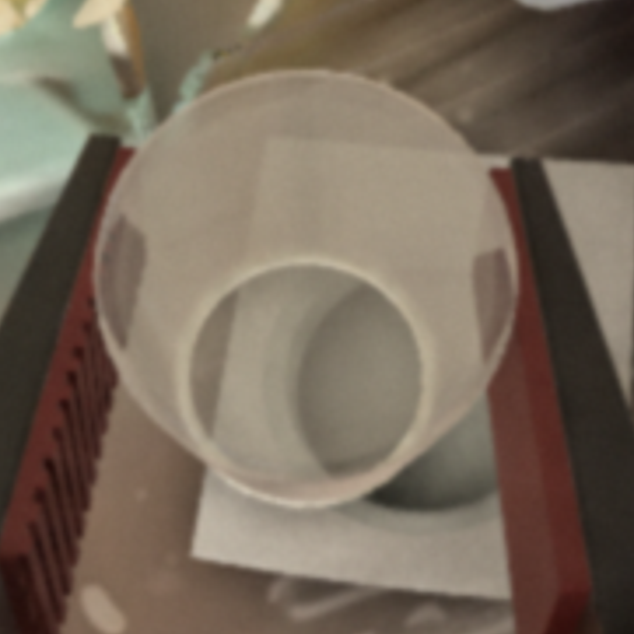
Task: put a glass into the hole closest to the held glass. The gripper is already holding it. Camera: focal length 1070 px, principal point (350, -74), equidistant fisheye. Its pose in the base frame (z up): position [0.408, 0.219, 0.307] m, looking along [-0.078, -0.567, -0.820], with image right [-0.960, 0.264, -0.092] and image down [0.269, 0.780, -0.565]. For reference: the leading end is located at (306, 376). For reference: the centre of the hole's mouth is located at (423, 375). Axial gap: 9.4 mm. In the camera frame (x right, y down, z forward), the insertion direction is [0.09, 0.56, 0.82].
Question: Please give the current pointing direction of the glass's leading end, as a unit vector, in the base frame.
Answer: [0.10, -0.11, -0.99]

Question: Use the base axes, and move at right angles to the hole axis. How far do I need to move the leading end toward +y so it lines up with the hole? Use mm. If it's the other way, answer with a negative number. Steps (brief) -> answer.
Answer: Move to the right ≈ 26.5 mm, along [-0.96, 0.27, 0.00]
Move toward the bottom of the picture ≈ -1.3 mm, along [0.27, 0.96, 0.00]
y: 26.5 × 0.27 + -1.3 × 0.96 = 5.9 mm
So: 5.9

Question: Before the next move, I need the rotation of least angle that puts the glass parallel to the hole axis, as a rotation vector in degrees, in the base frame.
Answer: [6, 6, 0]

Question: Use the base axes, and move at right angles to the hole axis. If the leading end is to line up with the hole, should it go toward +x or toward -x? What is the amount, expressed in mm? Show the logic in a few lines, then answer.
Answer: Move to the right ≈ 26.5 mm, along [-0.96, 0.27, 0.00]
Move toward the bottom of the picture ≈ -1.3 mm, along [0.27, 0.96, 0.00]
x: 26.5 × -0.96 + -1.3 × 0.27 = -25.8 mm
So: -x, 25.8 mm

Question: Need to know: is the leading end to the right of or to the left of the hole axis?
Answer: Left

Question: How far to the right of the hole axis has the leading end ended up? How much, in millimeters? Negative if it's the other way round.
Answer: -26.5

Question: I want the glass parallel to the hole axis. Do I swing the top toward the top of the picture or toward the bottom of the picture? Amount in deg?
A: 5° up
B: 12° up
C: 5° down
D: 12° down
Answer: A

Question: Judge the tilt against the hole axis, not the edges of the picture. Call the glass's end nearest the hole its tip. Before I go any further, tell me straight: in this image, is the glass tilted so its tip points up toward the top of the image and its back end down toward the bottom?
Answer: Yes

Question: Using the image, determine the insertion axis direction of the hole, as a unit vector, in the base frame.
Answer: [0.00, 0.00, -1.00]

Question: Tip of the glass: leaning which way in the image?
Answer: Left

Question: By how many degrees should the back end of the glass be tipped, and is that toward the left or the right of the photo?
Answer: 7°, toward the left.

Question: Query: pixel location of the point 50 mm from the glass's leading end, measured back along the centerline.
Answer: (306, 349)

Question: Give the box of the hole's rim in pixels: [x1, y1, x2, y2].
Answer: [284, 245, 563, 511]

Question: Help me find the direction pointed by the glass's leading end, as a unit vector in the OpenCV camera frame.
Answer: [-0.04, 0.50, 0.87]

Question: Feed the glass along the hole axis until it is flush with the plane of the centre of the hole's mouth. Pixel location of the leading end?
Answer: (311, 383)

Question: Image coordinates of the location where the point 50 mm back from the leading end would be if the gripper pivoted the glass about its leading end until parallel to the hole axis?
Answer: (271, 328)
